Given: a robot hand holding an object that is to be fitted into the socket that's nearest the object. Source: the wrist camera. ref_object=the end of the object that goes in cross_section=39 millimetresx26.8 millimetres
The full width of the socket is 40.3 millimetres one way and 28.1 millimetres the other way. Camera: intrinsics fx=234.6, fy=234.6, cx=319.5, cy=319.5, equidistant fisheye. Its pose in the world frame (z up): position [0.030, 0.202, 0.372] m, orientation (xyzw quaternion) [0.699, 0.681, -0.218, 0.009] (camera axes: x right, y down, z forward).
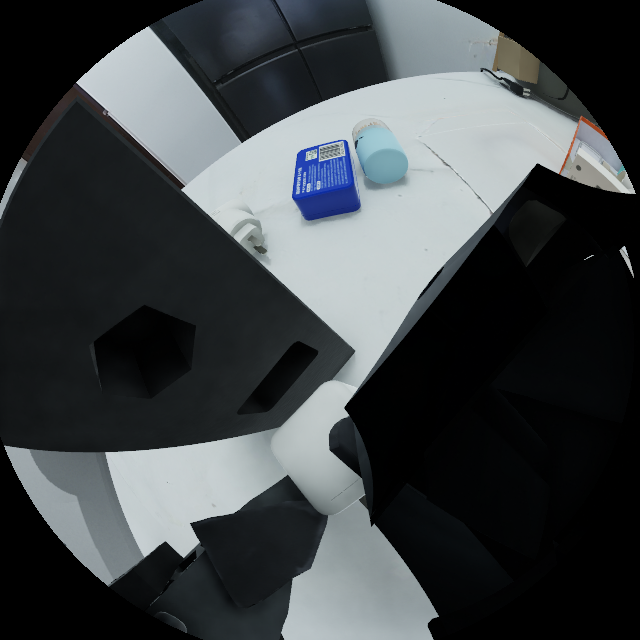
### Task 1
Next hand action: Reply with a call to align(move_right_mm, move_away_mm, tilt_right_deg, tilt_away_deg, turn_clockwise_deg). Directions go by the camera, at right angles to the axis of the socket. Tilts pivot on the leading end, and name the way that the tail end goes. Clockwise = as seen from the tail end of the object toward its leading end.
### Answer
align(-0.7, -0.8, 6, 9, 1)
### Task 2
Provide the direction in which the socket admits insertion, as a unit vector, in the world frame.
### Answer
[-0.65, -0.76, 0.00]
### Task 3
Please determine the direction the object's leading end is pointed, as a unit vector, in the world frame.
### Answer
[-0.68, -0.71, -0.17]
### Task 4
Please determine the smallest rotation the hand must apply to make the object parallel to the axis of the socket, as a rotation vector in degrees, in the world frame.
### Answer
[-8, 7, 3]
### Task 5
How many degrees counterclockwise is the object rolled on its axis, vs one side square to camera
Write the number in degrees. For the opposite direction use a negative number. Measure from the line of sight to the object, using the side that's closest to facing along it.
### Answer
21
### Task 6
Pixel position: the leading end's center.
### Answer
x=311, y=411
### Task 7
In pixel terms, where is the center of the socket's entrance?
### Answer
x=280, y=381
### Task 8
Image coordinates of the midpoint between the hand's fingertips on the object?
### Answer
x=349, y=448
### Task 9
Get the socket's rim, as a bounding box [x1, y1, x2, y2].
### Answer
[233, 339, 320, 415]
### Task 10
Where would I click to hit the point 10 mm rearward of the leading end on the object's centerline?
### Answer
x=326, y=429
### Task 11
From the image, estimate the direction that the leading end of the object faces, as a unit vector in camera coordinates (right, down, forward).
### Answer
[-0.60, -0.55, 0.58]
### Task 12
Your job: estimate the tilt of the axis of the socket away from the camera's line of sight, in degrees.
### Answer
68
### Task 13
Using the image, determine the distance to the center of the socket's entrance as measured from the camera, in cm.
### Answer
10.2 cm
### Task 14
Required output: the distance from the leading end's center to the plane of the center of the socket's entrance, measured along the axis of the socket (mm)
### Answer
18.5
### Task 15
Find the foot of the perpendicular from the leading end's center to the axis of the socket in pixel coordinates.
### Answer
x=309, y=412
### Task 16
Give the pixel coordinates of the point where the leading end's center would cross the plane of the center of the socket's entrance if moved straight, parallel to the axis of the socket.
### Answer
x=281, y=381
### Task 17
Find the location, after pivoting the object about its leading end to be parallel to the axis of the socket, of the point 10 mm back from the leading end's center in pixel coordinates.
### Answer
x=328, y=428
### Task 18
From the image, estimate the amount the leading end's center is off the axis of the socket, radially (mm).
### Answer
1.0
